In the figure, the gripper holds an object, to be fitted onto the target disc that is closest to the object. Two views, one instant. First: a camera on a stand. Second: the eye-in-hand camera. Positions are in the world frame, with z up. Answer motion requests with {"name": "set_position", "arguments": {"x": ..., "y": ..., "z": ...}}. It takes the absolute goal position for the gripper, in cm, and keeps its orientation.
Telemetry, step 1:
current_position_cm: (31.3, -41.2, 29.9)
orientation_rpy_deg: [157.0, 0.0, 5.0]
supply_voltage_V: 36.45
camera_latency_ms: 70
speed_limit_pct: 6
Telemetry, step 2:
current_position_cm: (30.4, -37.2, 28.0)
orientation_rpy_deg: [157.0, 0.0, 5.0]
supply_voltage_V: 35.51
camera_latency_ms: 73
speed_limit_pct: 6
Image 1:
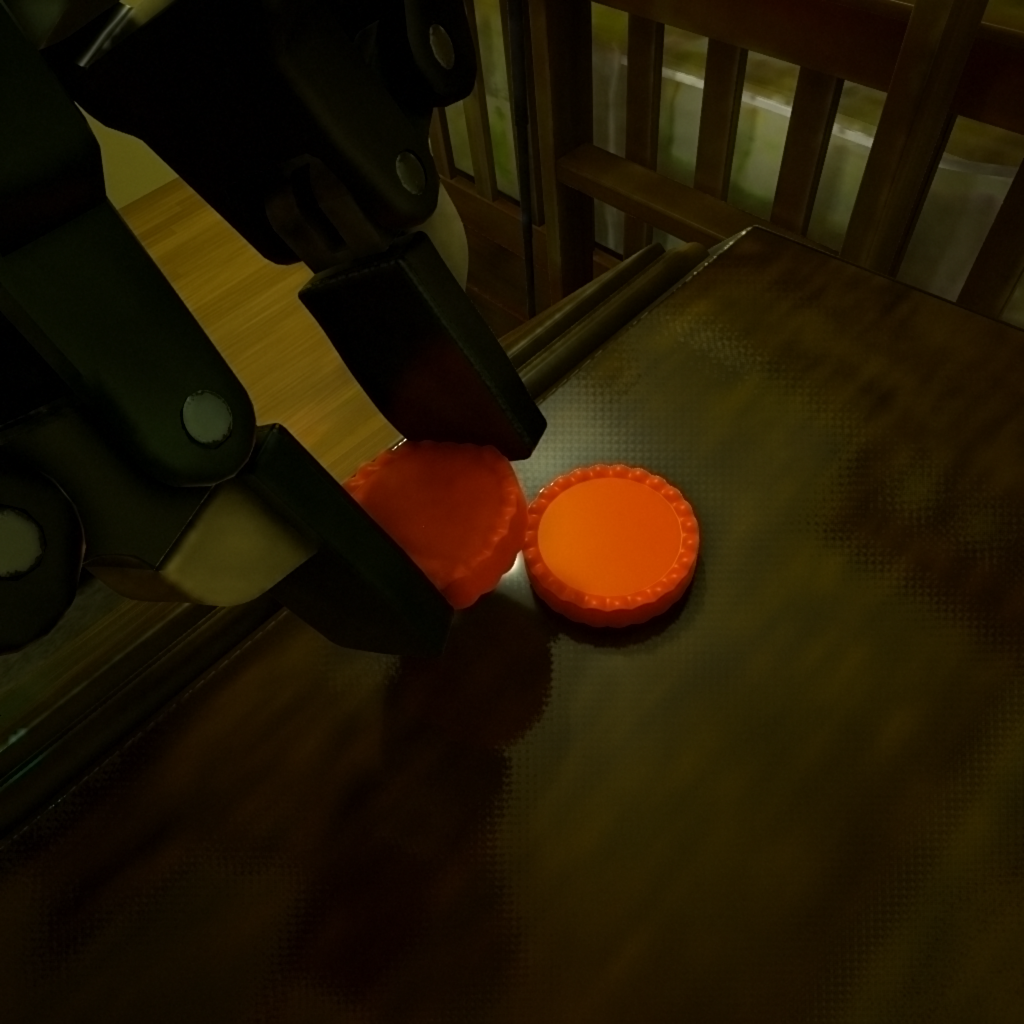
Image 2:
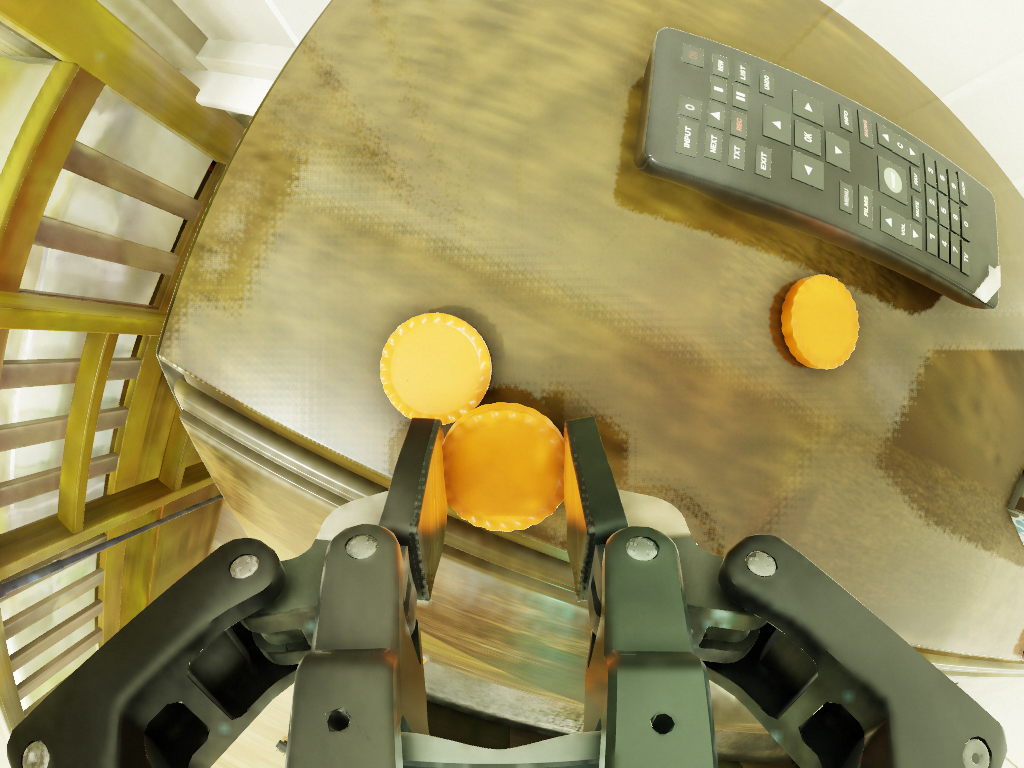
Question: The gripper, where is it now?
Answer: (30.4, -37.2, 28.0)
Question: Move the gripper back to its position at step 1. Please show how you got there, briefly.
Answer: Now at (30.4, -37.2, 28.0)
Move by (0.9, -4.0, 1.9)
x: 30.4 + 0.9 = 31.3
y: -37.2 - 4.0 = -41.2
z: 28.0 + 1.9 = 29.9
Final answer: {"name": "set_position", "arguments": {"x": 31.3, "y": -41.2, "z": 29.9}}
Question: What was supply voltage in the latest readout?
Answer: 35.51 V
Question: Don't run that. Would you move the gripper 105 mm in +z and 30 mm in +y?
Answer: {"name": "set_position", "arguments": {"x": 30.4, "y": -34.2, "z": 38.5}}
